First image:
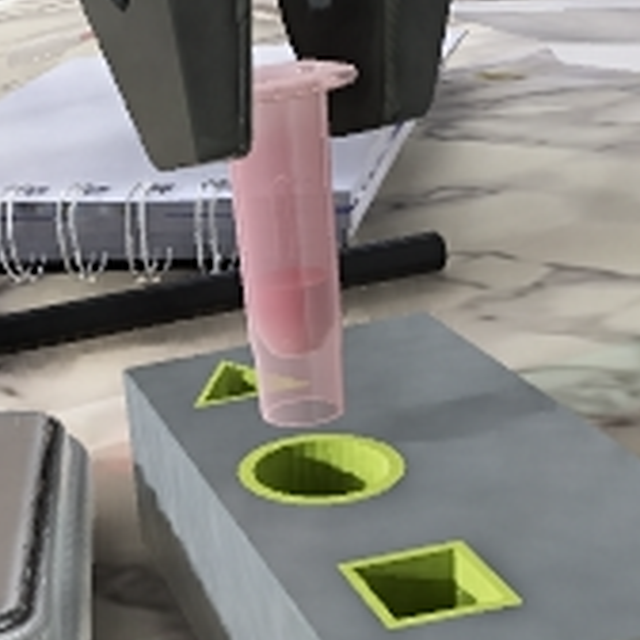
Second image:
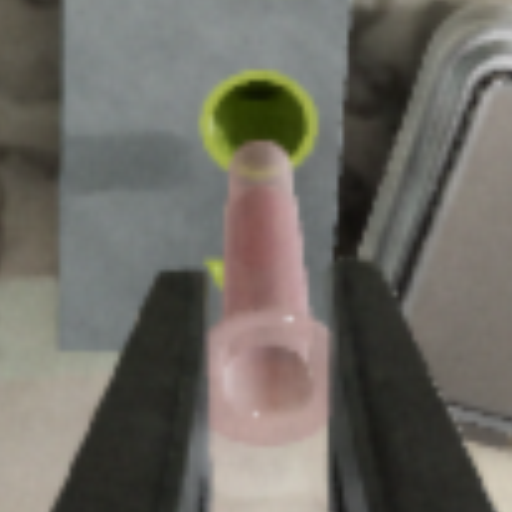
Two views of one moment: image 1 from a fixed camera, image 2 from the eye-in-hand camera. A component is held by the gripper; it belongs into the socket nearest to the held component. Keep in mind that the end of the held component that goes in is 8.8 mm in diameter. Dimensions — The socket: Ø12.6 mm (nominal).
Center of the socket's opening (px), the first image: x=320, y=467
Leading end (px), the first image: x=303, y=411
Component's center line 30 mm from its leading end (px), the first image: x=273, y=103
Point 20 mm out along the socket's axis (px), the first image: x=308, y=270
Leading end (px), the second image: x=259, y=168
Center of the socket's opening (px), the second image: x=258, y=125
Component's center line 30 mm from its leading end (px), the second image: x=267, y=361
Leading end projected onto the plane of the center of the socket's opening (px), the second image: x=259, y=148
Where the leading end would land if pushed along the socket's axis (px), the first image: x=306, y=454

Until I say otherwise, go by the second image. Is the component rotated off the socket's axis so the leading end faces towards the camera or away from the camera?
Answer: Towards

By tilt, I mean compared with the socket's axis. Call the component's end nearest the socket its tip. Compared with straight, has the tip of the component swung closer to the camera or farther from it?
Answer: closer

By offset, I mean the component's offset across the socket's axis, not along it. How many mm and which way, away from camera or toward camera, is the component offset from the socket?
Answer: 3.3 mm away from the camera.

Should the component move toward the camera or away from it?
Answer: toward
